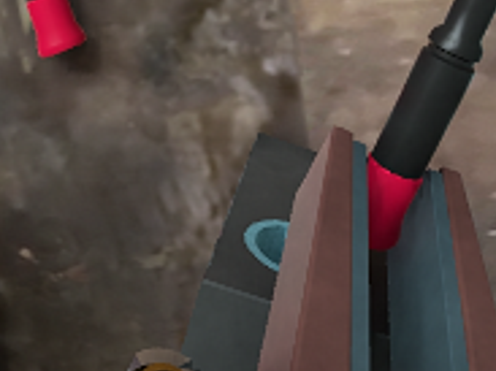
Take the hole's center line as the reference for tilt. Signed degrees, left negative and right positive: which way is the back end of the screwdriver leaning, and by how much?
+4°
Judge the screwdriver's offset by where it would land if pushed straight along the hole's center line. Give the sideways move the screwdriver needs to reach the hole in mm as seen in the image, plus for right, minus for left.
-10.9 mm
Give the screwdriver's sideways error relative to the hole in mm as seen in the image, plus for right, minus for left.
+10.9 mm
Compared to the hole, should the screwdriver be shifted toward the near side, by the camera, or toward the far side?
Toward the far side, 3.4 mm.
